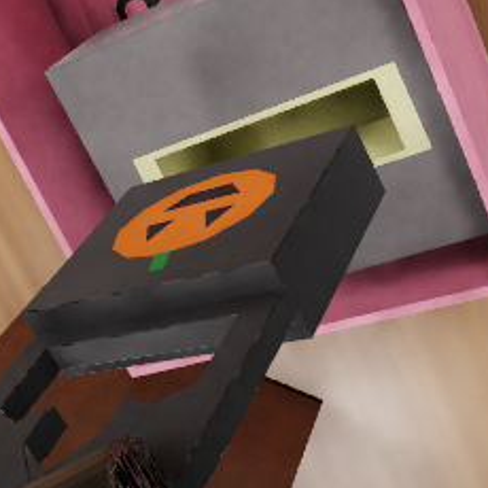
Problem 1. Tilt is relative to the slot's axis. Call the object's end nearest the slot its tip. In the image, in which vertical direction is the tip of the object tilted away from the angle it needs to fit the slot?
Up

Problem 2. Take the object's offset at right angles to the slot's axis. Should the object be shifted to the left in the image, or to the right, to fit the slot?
It should be shifted to the left.

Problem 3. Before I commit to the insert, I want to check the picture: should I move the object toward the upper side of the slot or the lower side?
Move it toward the lower side in the picture.

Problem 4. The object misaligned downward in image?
No

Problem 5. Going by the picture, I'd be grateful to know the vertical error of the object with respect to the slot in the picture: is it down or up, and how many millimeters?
Up, 4.6 mm

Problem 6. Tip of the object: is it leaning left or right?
Right.

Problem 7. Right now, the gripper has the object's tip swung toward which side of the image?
Right
